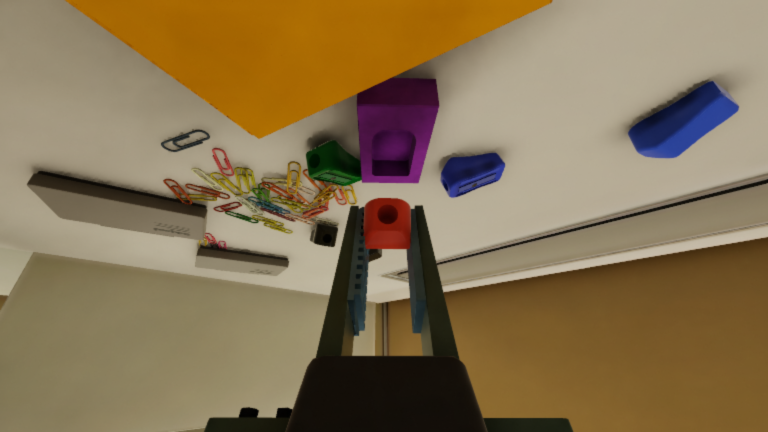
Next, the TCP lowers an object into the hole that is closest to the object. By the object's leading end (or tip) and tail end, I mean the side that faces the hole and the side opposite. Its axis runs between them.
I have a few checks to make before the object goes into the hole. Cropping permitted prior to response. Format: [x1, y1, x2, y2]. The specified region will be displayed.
[280, 80, 520, 320]
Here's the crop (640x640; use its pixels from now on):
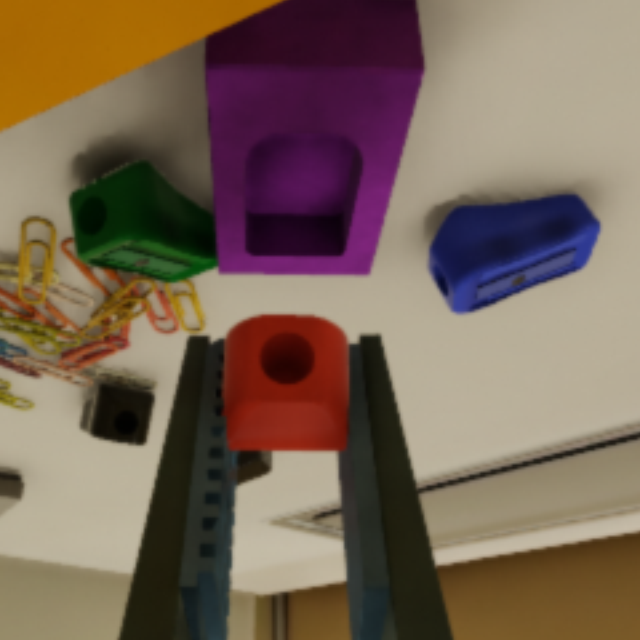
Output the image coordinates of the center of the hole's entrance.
(300,202)
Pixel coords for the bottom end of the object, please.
(285,354)
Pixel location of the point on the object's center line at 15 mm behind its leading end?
(284,441)
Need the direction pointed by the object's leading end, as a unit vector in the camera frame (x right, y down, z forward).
[0.02, -0.95, 0.33]
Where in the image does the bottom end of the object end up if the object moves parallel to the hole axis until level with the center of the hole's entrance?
(283,196)
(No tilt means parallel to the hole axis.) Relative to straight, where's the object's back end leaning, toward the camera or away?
It's leaning away from the camera.
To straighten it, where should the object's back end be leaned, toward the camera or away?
It should be leaned toward the camera.
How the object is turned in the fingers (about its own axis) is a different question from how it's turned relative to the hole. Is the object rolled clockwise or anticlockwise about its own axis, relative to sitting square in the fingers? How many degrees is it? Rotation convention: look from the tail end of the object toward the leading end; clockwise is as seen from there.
clockwise, 1°
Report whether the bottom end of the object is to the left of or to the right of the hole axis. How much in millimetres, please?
left, 3 mm
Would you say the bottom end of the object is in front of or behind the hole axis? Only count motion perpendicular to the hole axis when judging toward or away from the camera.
in front
